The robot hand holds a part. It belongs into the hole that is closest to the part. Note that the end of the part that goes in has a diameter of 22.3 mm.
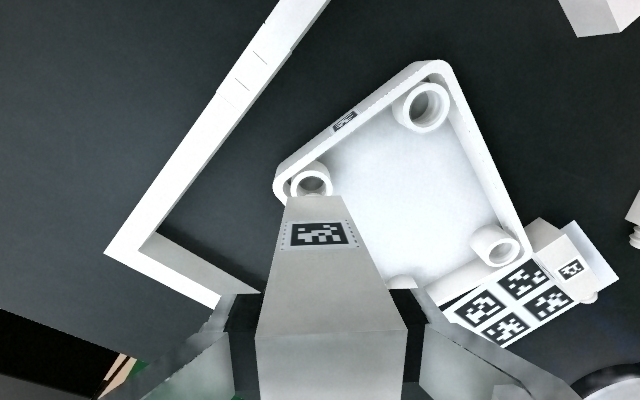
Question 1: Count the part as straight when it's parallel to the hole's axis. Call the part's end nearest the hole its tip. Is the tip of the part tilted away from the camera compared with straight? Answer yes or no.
yes
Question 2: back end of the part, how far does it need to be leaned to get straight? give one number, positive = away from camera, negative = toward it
+10°
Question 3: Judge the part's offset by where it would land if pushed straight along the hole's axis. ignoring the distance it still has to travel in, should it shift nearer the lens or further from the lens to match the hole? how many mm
further from the lens, 1.8 mm
